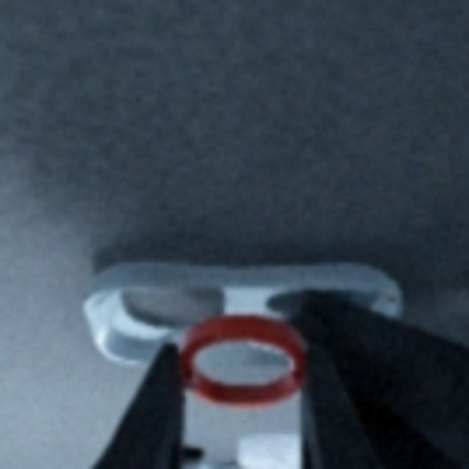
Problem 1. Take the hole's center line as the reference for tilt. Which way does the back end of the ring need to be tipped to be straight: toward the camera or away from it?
The back end needs to be tipped away from the camera.
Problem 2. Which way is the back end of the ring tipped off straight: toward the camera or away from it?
The back end is tipped toward the camera.
